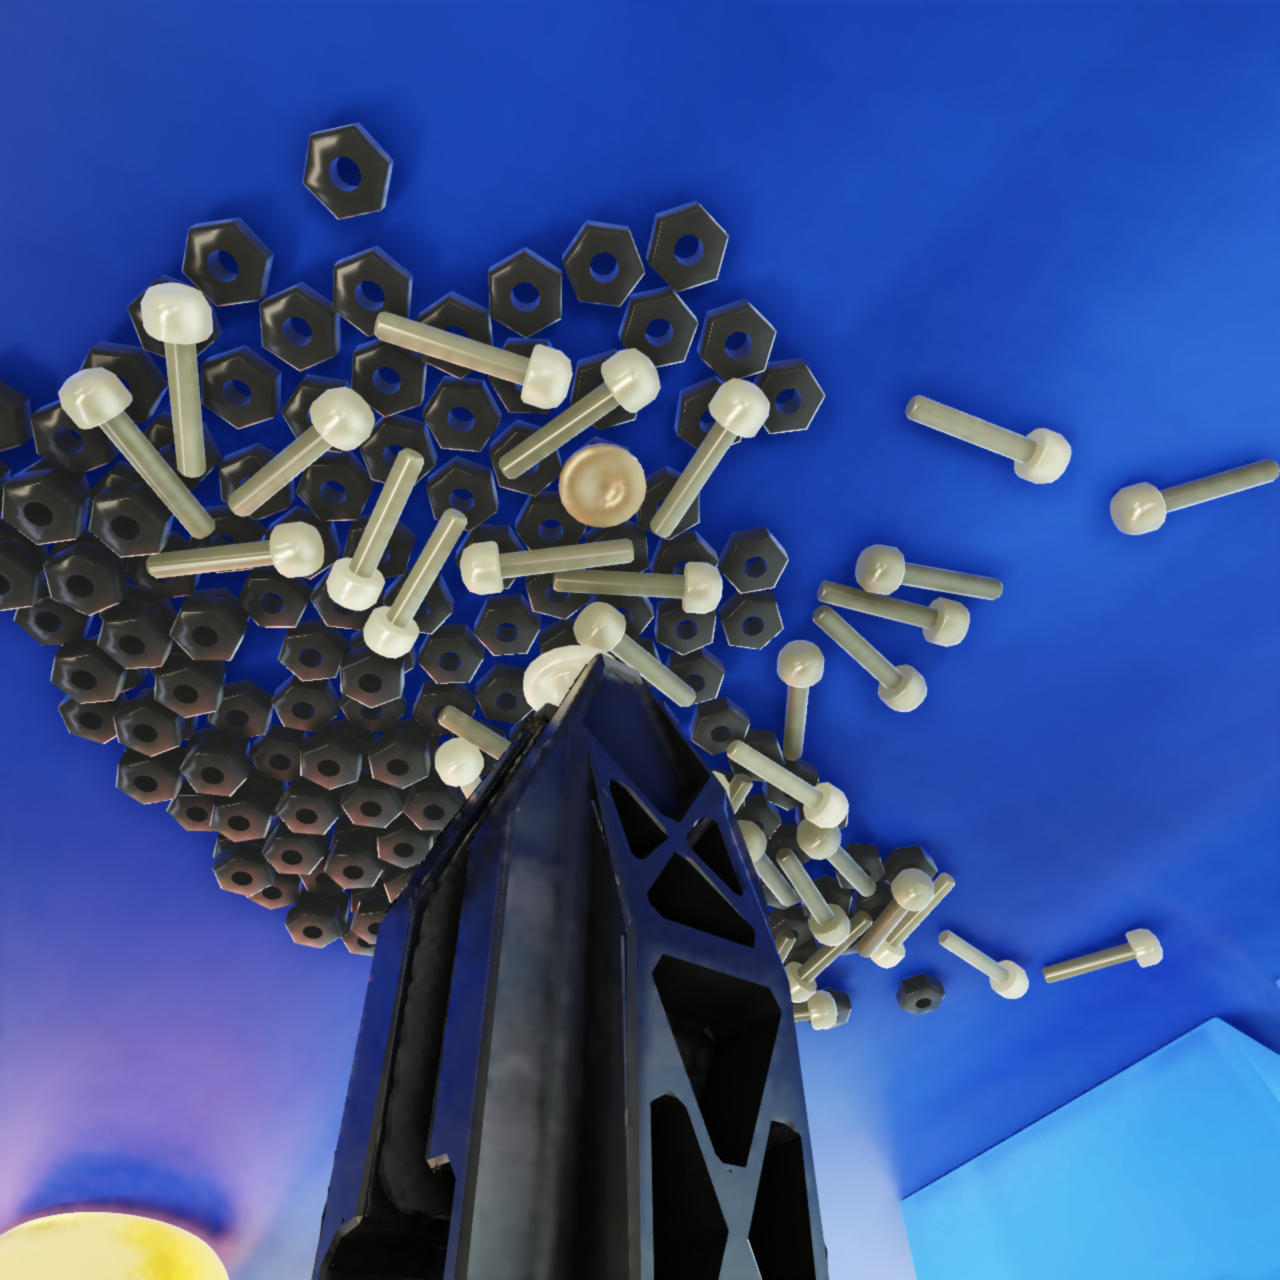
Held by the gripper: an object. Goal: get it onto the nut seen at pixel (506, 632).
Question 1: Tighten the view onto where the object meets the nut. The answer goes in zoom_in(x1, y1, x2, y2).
zoom_in(370, 480, 700, 810)
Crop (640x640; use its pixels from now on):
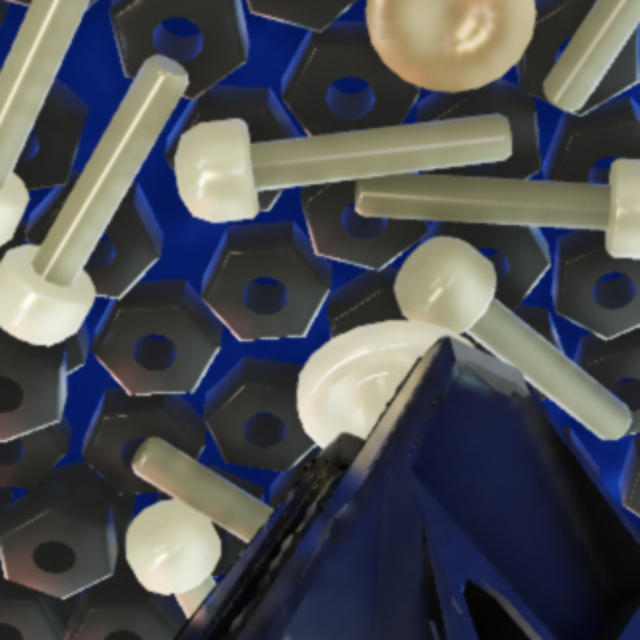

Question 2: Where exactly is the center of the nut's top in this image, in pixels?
(265, 296)

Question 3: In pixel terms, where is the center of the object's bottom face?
(392, 384)

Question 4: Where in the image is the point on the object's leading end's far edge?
(385, 444)

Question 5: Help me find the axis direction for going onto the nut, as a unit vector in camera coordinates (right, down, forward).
[-0.07, -0.55, 0.83]

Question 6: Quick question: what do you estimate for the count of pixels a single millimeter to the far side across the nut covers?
12.8

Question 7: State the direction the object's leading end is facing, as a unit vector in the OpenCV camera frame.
[-0.14, -0.73, 0.67]

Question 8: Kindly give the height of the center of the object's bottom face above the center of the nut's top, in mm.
10.3 mm

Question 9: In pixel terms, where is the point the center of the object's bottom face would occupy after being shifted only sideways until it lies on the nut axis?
(257, 387)

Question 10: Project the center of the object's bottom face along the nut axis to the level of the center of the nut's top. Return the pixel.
(390, 293)

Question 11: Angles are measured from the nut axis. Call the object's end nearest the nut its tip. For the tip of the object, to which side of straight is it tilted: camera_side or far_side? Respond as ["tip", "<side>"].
["tip", "camera_side"]

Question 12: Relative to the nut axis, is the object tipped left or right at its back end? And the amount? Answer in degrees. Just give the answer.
right, 5 deg

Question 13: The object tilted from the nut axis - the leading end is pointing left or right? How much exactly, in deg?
left, 5 deg
